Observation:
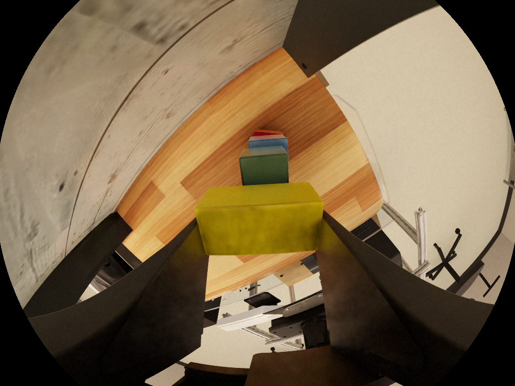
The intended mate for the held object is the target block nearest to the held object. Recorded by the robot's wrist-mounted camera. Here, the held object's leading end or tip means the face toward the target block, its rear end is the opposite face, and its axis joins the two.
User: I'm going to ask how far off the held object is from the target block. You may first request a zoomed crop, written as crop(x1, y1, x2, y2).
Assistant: crop(190, 130, 350, 290)
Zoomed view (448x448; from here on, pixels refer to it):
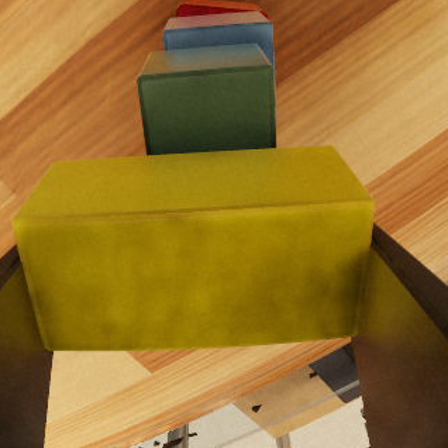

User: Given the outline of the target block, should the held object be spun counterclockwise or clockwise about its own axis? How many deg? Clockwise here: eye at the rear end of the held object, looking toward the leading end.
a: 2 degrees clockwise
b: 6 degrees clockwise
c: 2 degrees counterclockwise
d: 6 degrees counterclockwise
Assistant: c

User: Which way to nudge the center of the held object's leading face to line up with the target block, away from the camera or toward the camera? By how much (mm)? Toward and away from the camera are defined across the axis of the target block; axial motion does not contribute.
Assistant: toward, 15.4 mm

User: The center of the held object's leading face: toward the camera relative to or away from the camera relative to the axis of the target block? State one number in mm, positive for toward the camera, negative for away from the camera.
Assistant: -15.4

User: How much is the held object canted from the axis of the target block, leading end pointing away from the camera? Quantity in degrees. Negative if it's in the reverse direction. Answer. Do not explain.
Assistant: 2

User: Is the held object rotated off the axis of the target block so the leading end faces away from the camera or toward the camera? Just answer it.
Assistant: away
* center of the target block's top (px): (210, 135)
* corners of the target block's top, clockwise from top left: (136, 77), (273, 65), (278, 189), (153, 200)
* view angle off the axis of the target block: 20 degrees
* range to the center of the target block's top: 11.0 cm
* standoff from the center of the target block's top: 6.9 mm
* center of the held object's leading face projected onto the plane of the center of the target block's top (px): (196, 199)
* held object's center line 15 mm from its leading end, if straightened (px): (195, 251)
